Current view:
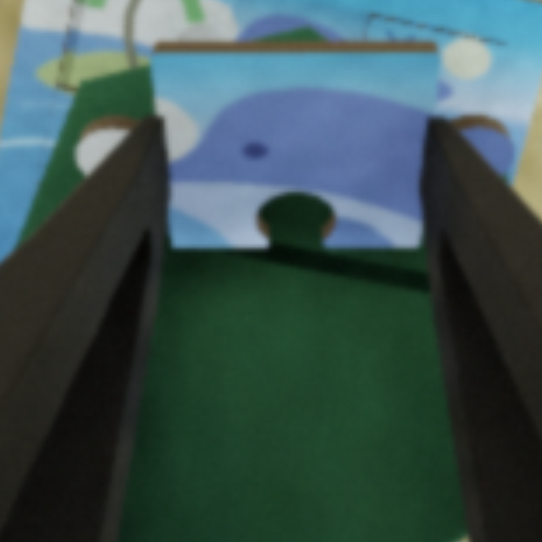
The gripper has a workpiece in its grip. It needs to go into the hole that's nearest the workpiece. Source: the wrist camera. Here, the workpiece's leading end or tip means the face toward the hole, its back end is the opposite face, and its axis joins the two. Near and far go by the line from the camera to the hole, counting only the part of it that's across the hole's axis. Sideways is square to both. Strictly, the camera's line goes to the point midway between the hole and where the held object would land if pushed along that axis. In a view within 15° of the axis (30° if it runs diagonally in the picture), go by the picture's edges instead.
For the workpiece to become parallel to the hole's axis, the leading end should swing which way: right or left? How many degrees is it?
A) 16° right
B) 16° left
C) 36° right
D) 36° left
B
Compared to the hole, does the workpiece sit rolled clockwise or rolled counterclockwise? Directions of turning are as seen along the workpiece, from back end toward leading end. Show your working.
Across its leading end, its midline runs from [173, 241] to [418, 240]
Matched to the hole, that would run from [175, 232] to [419, 249]
So it's rolled about 5° counterclockwise
Answer: counterclockwise
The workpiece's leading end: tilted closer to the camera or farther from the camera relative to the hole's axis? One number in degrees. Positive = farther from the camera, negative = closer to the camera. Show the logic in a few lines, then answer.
Leading end at [296, 240]
30 mm back along its center line: [295, 99]
If it were straight, that would be at [339, 147]
The difference has a component of 29.3 px farther from the camera
At about 6.27 px/mm, that's 29.3 / 6.27 = 4.7 mm
Its back end leans asin(4.7 / 30) = 9° that way, so its leading end points closer to the camera
Answer: -9
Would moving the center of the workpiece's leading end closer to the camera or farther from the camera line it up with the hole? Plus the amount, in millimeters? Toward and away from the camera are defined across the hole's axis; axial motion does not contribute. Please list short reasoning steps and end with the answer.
Leading end at [296, 240], hole at [282, 254]
Gap along the axis ≈ 13.9 mm
Pushed straight in, it lands at [280, 274]
Its miss has a component of 18.0 px closer to the camera
Scale that way ≈ 5.8 px/mm
Offset = 18.0 / 5.8 = 3.1 mm
Answer: 3.1 mm farther
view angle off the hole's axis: 24°
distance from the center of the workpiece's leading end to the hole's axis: 3.3 mm
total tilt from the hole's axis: 19°
